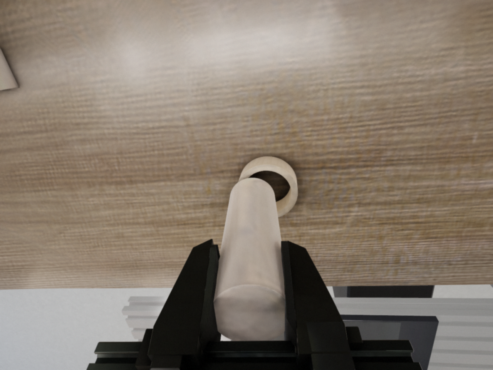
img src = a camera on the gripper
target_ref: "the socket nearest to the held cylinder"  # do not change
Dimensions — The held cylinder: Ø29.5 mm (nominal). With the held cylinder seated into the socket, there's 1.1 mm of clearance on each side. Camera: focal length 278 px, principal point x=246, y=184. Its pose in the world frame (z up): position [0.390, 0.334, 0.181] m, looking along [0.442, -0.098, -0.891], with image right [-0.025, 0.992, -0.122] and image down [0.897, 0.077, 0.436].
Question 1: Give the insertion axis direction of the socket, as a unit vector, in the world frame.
[0.00, 0.00, -1.00]
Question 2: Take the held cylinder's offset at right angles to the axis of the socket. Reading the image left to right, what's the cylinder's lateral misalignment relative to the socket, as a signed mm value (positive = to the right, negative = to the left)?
-8.8 mm
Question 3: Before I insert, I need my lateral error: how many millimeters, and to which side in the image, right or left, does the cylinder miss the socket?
8.8 mm, left
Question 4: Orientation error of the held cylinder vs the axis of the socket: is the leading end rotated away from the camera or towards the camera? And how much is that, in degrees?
Away, 2 degrees
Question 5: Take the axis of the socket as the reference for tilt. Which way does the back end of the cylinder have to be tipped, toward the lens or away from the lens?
Away from the lens
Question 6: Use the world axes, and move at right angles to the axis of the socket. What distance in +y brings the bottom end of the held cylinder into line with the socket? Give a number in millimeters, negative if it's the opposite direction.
9.0
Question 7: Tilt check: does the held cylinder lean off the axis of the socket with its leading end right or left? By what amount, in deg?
Left, 5 degrees
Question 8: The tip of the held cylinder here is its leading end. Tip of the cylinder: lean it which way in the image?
Right
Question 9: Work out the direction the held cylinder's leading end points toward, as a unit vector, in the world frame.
[0.03, -0.09, -1.00]
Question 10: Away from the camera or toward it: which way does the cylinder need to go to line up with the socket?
toward
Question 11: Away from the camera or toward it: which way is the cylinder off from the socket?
away
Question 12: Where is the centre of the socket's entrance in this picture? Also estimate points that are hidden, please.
x=266, y=193
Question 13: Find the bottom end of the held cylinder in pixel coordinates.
x=252, y=198
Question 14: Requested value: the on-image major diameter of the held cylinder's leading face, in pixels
45 px
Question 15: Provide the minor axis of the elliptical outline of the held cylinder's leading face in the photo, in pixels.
40 px
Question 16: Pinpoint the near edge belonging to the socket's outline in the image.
x=270, y=171
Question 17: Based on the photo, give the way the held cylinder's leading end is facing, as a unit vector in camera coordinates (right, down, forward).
[0.03, -0.42, 0.91]
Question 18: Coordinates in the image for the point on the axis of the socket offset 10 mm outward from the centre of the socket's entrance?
x=265, y=200
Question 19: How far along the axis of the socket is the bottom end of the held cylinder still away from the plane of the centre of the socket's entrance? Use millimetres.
5.1 mm
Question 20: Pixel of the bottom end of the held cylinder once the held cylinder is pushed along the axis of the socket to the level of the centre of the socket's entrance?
x=253, y=194
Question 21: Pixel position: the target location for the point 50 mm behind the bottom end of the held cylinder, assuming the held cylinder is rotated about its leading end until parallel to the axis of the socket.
x=242, y=245
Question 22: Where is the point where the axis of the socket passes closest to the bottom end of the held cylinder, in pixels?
x=266, y=196
